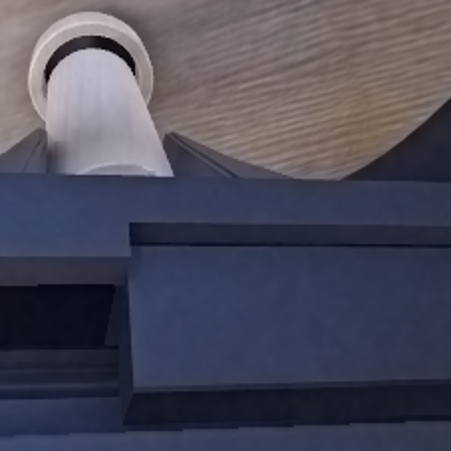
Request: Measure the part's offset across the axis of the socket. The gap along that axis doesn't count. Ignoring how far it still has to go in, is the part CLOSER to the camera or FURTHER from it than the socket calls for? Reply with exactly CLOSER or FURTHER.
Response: FURTHER
